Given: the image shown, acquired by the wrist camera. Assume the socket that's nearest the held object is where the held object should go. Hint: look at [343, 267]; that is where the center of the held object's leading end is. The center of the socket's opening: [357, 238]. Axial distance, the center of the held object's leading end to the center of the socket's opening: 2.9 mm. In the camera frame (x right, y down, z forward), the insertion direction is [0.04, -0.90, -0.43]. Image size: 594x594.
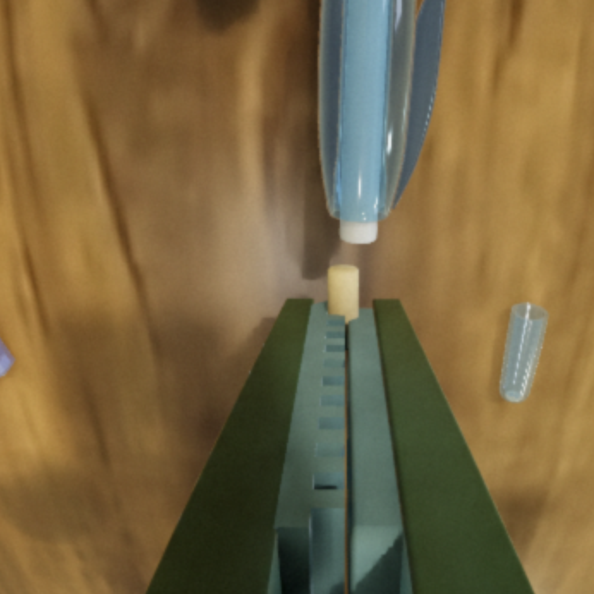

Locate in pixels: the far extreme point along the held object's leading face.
[343, 264]
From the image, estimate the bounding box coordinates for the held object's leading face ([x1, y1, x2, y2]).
[327, 264, 358, 271]
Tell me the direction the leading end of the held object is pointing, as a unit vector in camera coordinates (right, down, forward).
[0.01, -0.94, -0.34]
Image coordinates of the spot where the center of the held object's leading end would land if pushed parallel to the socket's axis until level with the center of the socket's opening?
[343, 243]
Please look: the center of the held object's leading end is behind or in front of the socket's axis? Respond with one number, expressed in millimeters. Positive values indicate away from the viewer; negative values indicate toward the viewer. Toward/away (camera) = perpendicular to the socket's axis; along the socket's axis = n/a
-2.2
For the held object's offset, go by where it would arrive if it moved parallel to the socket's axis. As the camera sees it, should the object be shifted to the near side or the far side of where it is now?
the far side
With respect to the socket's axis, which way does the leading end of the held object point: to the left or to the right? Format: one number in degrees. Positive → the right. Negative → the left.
-1
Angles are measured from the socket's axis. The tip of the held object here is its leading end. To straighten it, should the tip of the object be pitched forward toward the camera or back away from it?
The tip should be pitched forward toward the camera.
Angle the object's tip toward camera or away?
toward
